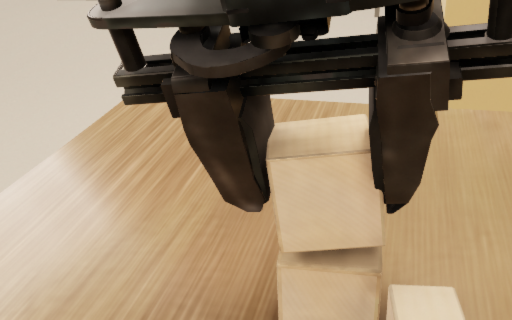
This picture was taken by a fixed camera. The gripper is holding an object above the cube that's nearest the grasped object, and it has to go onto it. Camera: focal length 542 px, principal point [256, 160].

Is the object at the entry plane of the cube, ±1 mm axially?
no
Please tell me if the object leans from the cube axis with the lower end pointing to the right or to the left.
right
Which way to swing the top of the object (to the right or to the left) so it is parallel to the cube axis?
right
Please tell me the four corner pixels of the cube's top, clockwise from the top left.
[287, 210], [381, 216], [383, 273], [274, 264]
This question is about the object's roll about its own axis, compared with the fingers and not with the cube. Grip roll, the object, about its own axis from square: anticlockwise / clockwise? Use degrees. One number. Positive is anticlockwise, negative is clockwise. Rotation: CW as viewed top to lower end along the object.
8.7
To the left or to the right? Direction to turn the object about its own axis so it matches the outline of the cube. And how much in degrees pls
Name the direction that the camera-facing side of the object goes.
left, 7.6°
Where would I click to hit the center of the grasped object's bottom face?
[328, 223]
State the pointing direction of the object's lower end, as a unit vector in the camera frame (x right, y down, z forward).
[0.13, 0.91, 0.40]
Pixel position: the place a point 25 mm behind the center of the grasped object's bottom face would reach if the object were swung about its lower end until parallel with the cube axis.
[329, 152]
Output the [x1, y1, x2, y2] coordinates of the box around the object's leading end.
[278, 196, 386, 255]
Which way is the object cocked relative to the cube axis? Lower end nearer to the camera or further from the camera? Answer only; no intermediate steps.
nearer
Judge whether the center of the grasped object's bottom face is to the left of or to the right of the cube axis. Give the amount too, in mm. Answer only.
left, 1 mm
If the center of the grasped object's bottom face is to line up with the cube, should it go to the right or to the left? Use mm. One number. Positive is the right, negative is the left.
1
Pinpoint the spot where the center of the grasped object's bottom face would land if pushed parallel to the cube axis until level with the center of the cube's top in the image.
[328, 238]
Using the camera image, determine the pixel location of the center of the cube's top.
[331, 238]
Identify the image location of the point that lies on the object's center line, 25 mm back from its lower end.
[321, 150]
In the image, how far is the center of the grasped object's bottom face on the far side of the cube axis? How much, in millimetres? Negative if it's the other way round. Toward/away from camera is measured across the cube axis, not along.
0
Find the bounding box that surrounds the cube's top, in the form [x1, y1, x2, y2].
[274, 210, 383, 273]
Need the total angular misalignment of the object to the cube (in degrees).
6.5°
